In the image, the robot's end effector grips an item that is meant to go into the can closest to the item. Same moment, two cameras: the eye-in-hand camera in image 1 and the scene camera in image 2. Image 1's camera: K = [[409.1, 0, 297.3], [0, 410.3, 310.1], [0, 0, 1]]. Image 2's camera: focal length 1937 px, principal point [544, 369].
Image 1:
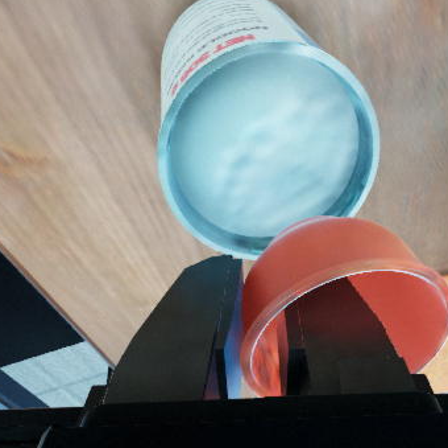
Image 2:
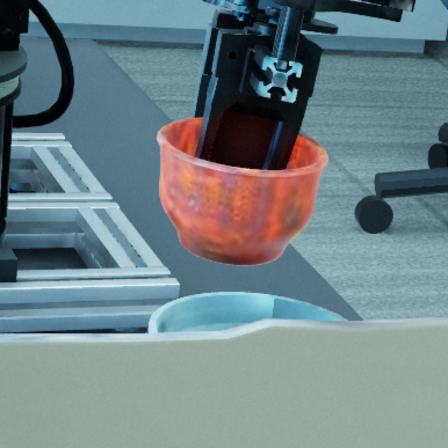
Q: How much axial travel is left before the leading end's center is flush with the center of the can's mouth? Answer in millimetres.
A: 27 mm
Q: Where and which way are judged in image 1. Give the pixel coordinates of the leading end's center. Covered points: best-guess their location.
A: [313, 260]
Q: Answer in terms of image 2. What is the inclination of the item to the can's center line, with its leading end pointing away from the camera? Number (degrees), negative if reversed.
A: 0
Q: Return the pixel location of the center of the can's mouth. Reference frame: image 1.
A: [274, 171]
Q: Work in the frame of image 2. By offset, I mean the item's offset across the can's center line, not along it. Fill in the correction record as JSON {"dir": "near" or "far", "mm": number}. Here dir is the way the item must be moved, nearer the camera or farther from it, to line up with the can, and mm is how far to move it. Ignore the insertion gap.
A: {"dir": "far", "mm": 7}
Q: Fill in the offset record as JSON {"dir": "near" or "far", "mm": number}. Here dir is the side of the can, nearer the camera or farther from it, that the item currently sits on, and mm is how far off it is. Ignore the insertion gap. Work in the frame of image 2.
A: {"dir": "near", "mm": 7}
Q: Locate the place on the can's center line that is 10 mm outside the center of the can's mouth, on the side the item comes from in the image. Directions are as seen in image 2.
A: [263, 301]
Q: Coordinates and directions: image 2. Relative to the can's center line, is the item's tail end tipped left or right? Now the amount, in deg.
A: 0°
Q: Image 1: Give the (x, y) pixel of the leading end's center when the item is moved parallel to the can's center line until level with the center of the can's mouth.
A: [291, 206]
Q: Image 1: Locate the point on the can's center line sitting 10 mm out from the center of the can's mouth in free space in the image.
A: [281, 189]
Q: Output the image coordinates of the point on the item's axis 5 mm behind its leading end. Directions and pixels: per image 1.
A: [318, 272]
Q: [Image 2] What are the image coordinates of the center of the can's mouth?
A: [260, 333]
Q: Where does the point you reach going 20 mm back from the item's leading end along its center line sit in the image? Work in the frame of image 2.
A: [238, 183]
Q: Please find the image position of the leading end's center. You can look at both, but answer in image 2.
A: [230, 250]
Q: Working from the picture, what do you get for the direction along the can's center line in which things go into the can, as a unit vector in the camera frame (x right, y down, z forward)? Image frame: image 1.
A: [-0.23, -0.70, 0.68]
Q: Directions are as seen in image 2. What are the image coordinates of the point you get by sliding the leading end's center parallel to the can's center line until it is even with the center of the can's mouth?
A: [221, 337]
